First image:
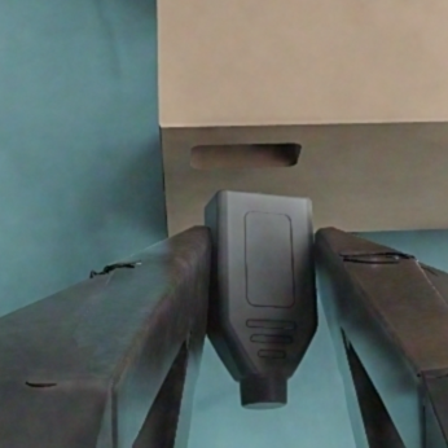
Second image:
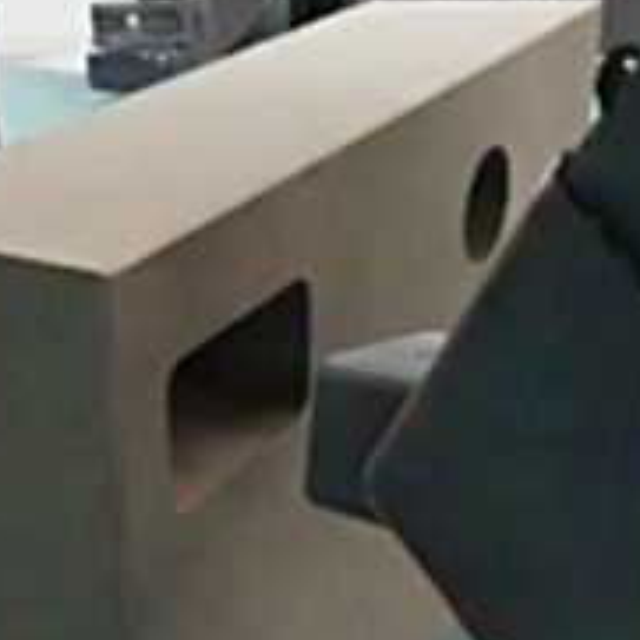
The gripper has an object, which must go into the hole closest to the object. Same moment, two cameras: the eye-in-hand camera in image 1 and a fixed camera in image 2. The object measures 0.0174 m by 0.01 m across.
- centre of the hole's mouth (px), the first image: [245, 156]
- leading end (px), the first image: [257, 200]
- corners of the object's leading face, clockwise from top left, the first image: [218, 185], [314, 194], [293, 214], [201, 206]
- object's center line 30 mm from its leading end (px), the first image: [263, 374]
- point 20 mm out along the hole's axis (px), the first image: [250, 266]
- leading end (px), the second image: [365, 412]
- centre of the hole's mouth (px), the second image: [244, 390]
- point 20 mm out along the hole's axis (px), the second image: [544, 467]
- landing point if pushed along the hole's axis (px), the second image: [257, 385]
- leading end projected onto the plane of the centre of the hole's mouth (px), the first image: [255, 156]

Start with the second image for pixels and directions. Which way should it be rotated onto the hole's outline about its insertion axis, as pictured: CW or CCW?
CCW

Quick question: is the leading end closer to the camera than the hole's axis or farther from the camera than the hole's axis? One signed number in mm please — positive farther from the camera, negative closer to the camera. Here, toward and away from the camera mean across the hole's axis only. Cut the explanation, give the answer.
1.7

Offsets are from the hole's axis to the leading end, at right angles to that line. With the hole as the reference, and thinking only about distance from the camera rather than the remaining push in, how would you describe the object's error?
Further from the camera than the target

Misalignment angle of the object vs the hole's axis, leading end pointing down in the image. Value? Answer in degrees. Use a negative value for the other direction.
1.5

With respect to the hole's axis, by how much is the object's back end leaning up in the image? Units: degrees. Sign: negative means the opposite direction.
1.5

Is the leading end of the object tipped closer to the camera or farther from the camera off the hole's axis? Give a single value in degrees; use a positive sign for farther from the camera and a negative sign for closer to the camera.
2.5

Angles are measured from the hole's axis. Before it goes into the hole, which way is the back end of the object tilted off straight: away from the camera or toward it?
The back end is tilted 2.5° toward the camera.
